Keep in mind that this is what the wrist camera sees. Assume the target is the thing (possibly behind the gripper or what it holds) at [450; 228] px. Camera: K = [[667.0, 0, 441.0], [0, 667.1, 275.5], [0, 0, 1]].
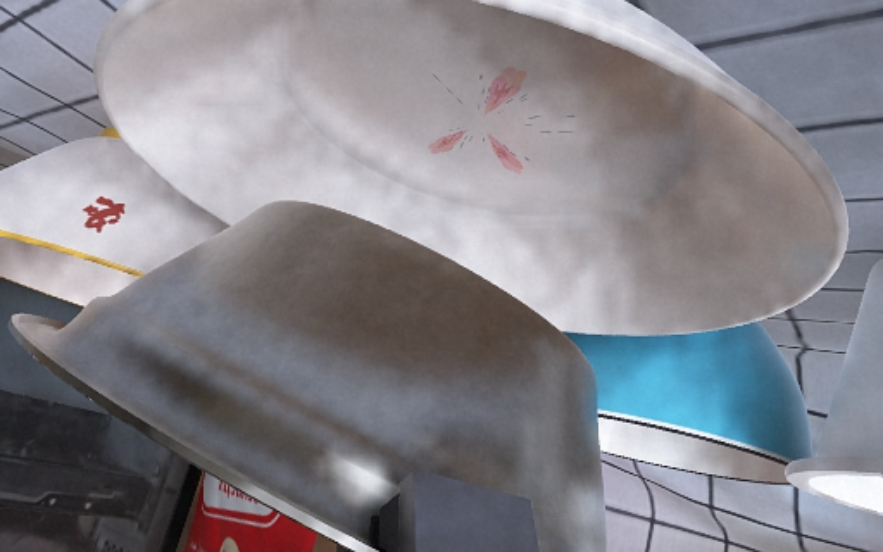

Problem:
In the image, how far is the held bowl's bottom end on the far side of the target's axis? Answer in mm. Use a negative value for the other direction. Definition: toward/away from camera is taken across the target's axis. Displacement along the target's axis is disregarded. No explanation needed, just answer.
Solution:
9.1

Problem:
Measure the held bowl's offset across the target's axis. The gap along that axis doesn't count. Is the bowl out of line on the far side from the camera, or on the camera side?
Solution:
On the far side from the camera, 9.1 mm.

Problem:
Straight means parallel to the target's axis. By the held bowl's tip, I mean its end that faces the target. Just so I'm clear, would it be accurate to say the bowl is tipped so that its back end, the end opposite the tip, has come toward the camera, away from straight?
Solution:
No

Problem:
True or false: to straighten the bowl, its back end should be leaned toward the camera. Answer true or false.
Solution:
true

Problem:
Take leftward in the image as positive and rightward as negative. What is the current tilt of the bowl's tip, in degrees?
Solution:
-13°

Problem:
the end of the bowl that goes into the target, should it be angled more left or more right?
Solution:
left
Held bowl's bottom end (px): (429, 296)
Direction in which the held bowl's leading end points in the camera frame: [0.46, -0.86, 0.23]
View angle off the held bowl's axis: 79°
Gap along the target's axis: 18.2 mm
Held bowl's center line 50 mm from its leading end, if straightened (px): (381, 474)
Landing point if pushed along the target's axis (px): (444, 238)
